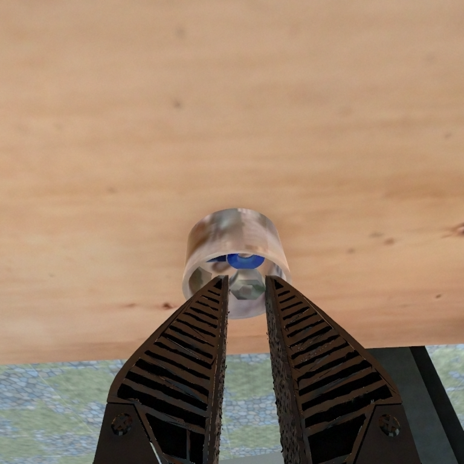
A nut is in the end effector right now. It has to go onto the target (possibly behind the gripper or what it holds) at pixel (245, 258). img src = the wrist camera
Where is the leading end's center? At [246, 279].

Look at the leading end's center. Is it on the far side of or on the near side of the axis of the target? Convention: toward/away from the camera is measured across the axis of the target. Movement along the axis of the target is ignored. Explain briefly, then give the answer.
Leading end at [246, 279], target at [245, 258]
Gap along the axis ≈ 19.1 mm
Pushed straight on, it lands at [244, 242]
Its miss has a component of 15.3 px to the near side
Scale that way ≈ 1.71 px/mm
Offset = 15.3 / 1.71 = 8.9 mm
=> Near side
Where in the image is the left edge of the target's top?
[227, 259]
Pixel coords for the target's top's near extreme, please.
[245, 244]
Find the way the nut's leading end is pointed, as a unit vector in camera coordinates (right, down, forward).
[0.00, -0.66, 0.75]
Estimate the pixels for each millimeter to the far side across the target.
1.6
